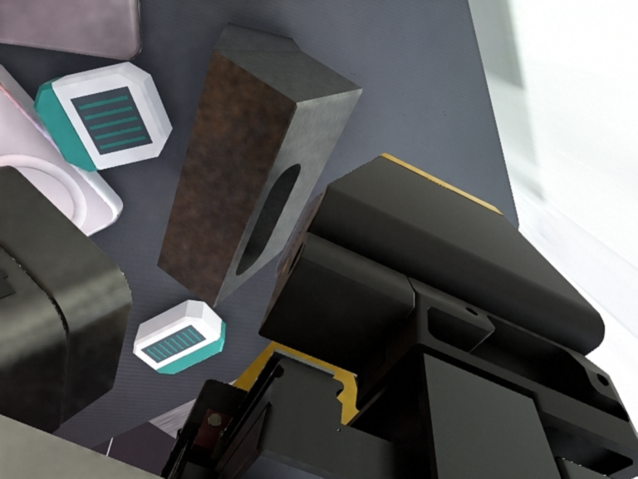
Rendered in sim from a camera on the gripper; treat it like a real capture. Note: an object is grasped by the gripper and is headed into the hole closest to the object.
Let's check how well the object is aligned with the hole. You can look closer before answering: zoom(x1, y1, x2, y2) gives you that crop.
zoom(210, 80, 420, 290)
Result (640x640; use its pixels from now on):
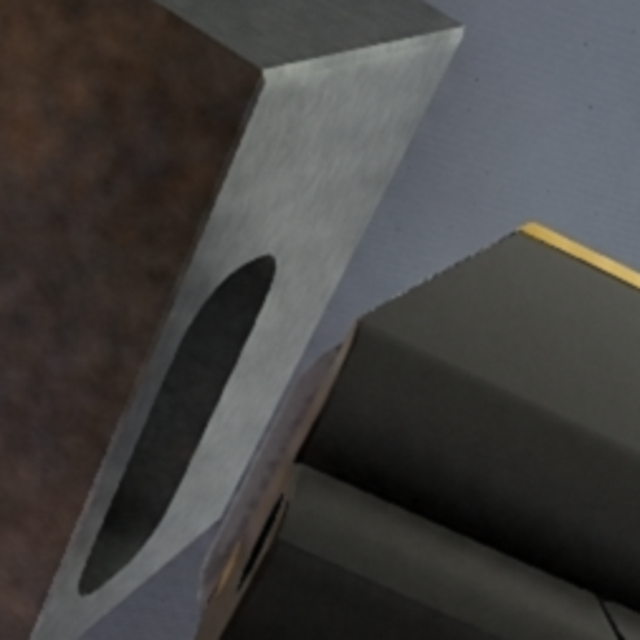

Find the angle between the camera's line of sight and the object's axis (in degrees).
76.9

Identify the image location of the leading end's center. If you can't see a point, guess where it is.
[259, 464]

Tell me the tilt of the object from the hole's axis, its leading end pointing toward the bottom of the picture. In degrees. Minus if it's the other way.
-1.4

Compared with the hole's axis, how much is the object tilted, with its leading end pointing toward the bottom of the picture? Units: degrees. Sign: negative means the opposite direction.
-1.4

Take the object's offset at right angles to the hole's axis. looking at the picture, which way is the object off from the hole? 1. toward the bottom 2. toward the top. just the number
2

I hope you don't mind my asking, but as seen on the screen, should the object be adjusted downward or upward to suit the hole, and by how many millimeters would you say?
Downward, 3.4 mm

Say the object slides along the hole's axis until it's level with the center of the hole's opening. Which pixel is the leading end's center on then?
[185, 412]

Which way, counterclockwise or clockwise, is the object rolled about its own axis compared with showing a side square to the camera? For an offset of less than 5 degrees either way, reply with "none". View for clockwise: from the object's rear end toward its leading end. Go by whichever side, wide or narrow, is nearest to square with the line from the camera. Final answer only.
counterclockwise

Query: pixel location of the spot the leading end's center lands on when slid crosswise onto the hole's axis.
[246, 487]

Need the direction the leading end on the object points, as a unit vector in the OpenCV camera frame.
[-0.80, -0.58, 0.17]

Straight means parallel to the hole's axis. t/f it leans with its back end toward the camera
true

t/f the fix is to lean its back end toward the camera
false
